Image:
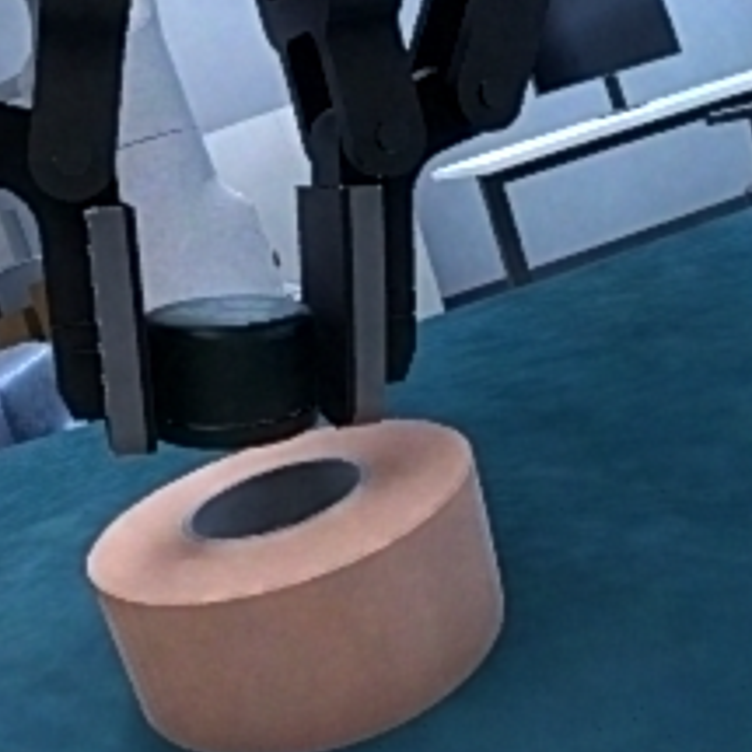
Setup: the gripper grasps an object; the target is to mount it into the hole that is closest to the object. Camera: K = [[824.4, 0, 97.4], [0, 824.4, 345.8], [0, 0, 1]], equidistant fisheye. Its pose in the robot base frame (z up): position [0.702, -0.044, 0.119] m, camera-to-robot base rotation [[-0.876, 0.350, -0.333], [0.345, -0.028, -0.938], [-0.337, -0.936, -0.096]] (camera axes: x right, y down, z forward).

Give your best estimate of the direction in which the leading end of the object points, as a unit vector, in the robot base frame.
[0.18, -0.21, -0.96]

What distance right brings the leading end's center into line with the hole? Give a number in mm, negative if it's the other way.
3.0

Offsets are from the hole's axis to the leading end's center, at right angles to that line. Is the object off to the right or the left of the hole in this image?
The left

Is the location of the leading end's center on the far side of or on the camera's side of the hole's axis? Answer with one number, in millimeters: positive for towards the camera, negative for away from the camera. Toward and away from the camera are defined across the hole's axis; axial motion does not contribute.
1.5

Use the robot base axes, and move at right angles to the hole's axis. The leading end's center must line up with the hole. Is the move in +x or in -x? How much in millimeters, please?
3.3 mm -x

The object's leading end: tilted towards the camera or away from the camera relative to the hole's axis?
away

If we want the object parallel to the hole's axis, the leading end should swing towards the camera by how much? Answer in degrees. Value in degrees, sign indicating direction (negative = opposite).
6

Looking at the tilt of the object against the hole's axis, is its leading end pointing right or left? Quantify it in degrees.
15° left

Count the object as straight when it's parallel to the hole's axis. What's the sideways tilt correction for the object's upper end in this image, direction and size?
Left, 15°

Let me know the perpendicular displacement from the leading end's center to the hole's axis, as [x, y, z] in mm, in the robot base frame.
[-3.3, 0.1, 0.0]
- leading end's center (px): (231, 419)
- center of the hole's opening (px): (275, 496)
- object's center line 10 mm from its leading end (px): (228, 362)
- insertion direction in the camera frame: [0.34, 0.94, 0.10]
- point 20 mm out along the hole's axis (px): (240, 390)
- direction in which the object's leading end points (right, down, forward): [0.10, 0.97, 0.23]
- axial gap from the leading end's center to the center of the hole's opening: 16.0 mm
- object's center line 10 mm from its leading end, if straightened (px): (213, 364)
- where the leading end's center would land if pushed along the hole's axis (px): (259, 504)
